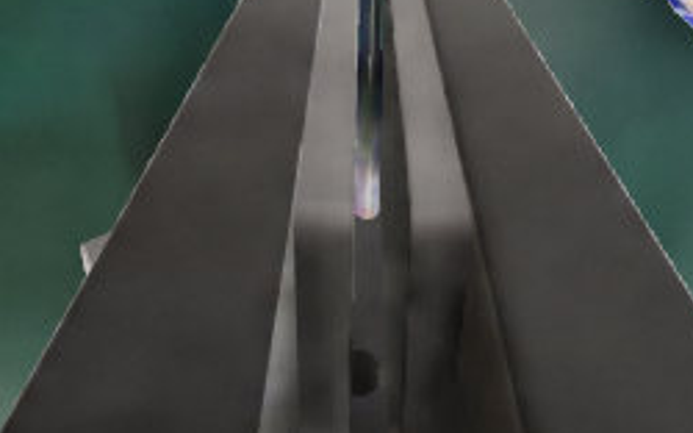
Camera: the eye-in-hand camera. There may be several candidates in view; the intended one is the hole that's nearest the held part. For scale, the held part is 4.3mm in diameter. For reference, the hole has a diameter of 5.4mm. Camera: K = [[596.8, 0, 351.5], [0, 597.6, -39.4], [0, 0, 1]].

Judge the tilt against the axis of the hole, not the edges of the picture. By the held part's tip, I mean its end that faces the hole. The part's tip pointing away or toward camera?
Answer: toward
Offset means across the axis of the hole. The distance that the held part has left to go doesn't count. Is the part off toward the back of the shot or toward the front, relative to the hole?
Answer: Toward the back
